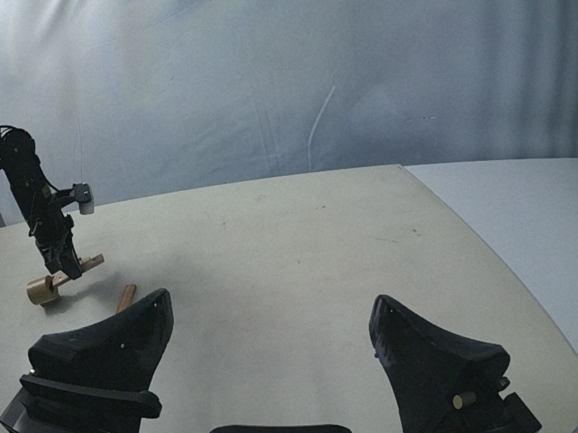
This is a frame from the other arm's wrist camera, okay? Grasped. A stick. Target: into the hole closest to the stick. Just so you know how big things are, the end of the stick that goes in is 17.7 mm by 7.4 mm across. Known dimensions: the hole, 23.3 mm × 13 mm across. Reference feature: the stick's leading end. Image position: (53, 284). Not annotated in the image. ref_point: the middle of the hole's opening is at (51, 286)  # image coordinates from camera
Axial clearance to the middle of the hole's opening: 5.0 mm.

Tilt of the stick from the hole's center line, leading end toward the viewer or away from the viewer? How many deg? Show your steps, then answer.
If it were straight, the stick would be seen about 59° from end-on
It's seen about 71° from end-on
Its tail end leans 71 - 59 = 12° away from the viewer, so its leading end points toward the viewer
Answer: toward, 12 degrees
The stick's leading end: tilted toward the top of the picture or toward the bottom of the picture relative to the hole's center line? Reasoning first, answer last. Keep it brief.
Leading end at (53, 284)
50 mm back along its center line: (75, 272)
If it were straight, that would be at (75, 276)
The difference has a component of 4.0 px toward the top of the picture
At about 0.59 px/mm, that's 4.0 / 0.59 = 6.8 mm
Its tail end leans asin(6.8 / 50) = 8° that way, so its leading end points toward the bottom of the picture
Answer: down
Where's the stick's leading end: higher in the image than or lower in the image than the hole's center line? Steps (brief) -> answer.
Leading end at (53, 284), hole at (51, 286)
Gap along the axis ≈ 5.0 mm
Pushed straight in, it lands at (51, 285)
Its miss has a component of 1.9 px toward the top of the picture
Scale that way ≈ 0.59 px/mm
Offset = 1.9 / 0.59 = 3.2 mm
Answer: higher
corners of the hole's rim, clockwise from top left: (51, 279), (55, 285), (52, 294), (48, 288)
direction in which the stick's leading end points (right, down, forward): [-0.75, 0.41, -0.52]
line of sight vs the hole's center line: 59 degrees
